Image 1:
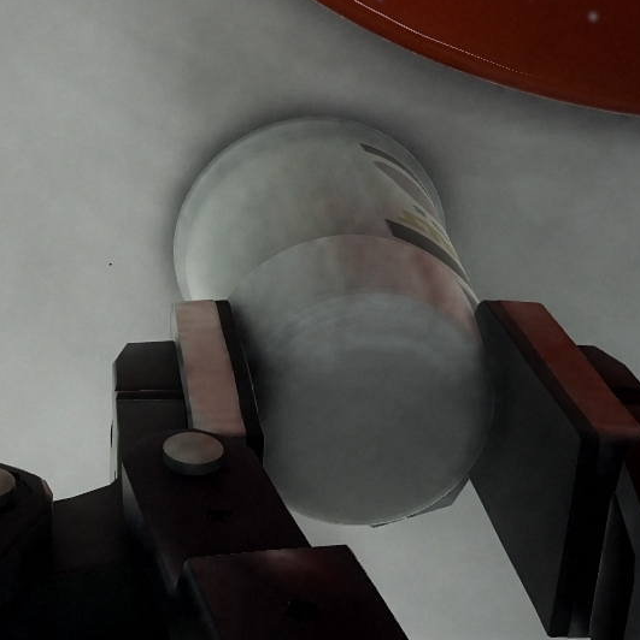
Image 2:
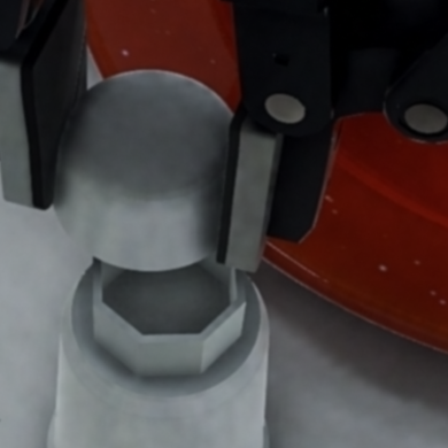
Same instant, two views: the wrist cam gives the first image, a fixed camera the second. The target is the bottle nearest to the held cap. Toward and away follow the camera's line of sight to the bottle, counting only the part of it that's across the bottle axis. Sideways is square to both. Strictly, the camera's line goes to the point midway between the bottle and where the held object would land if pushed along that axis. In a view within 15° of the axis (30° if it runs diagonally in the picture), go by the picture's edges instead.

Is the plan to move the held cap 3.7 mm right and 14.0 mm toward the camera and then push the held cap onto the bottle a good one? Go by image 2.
Yes. It's already straight, so go ahead.
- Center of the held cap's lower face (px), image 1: (342, 362)
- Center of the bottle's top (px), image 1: (387, 436)
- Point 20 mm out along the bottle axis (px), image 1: (424, 523)
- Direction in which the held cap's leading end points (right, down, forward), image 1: [0.01, -0.38, 0.92]
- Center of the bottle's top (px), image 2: (168, 276)
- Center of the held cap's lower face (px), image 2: (150, 189)
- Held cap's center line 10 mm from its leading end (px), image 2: (151, 152)
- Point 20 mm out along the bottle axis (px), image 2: (172, 206)
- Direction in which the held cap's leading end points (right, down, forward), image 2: [-0.12, 0.56, 0.82]
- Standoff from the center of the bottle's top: 4.5 mm
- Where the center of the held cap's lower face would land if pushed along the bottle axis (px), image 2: (149, 204)
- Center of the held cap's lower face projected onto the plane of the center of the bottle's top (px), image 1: (335, 346)
